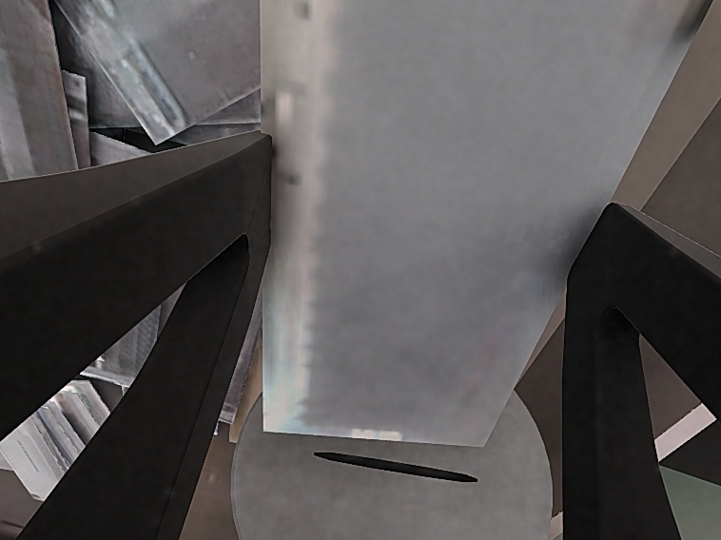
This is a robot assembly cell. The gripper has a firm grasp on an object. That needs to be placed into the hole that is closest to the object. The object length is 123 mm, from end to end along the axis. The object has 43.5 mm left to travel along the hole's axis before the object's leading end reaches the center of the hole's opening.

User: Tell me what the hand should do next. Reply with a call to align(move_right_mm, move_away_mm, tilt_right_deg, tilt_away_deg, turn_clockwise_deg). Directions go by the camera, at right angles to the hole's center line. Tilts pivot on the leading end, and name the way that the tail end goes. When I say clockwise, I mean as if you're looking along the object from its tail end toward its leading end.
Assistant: align(7.0, 9.0, 2, -15, 0)
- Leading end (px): [376, 438]
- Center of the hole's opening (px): [396, 467]
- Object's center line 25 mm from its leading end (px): [395, 361]
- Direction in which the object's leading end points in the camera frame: [-0.16, 0.70, 0.70]
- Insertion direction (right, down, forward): [-0.10, 0.50, 0.86]
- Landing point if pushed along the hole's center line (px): [363, 487]
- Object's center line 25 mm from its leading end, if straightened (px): [388, 391]
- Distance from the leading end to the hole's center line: 11.4 mm
